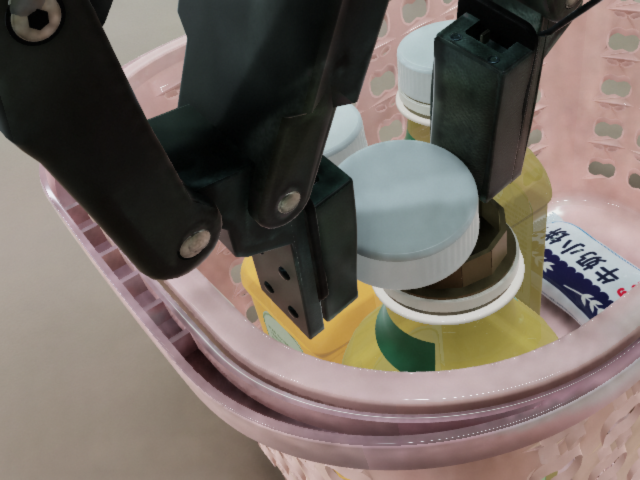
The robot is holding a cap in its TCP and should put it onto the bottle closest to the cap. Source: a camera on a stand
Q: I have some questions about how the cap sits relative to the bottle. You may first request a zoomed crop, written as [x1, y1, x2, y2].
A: [210, 60, 590, 440]
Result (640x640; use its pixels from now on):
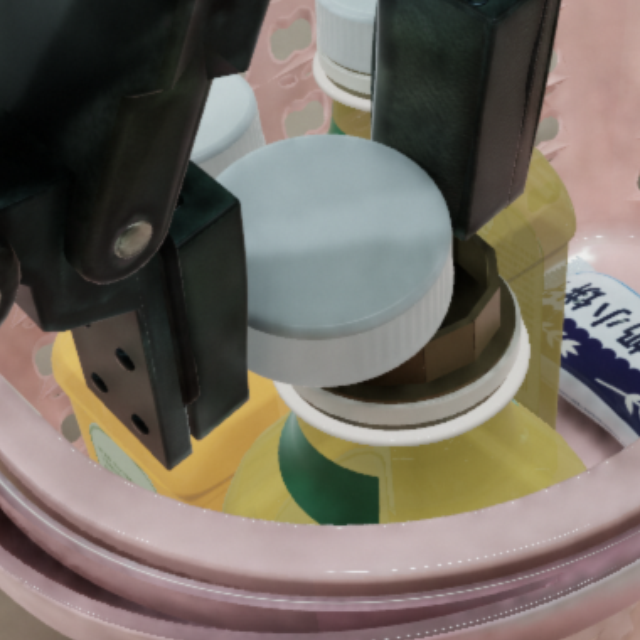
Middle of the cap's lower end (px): [322, 279]
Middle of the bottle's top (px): [390, 274]
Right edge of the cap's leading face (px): [452, 269]
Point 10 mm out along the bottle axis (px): [386, 223]
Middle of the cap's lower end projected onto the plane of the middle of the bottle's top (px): [324, 300]
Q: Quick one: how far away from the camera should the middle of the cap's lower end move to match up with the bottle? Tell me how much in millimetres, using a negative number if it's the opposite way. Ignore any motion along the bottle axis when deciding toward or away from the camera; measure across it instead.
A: 4.6
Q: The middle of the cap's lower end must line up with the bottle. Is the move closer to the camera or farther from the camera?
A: Farther
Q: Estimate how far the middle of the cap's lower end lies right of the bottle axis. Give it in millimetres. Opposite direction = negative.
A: -10.5
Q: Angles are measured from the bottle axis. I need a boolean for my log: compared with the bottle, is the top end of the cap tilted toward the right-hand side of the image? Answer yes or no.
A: yes
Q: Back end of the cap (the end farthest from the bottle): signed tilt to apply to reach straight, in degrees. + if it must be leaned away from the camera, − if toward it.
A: 12°
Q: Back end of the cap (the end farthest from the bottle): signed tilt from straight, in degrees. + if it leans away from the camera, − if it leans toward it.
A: -12°
